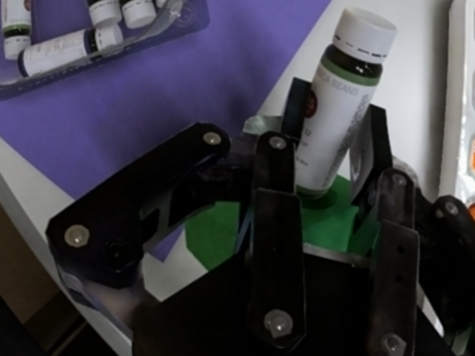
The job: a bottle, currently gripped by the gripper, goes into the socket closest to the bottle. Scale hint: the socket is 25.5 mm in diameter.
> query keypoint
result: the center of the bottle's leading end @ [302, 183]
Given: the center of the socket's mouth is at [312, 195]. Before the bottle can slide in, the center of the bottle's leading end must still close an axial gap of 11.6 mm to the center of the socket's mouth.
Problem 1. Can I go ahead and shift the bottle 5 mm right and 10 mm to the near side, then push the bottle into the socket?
Not yet. That move goes the wrong way. Tilt the bottle's back end 15° left and 9° to the far side, pivoting on its leading end. Move the bottle 5 mm right and 10 mm to the far side. Then slide it straight in.
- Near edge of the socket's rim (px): [311, 209]
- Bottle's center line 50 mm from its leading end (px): [343, 85]
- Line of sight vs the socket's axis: 60°
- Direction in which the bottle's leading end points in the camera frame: [-0.32, 0.82, 0.48]
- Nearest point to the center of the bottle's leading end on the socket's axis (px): [314, 174]
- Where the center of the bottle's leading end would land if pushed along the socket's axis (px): [300, 205]
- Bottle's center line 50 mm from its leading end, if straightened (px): [311, 72]
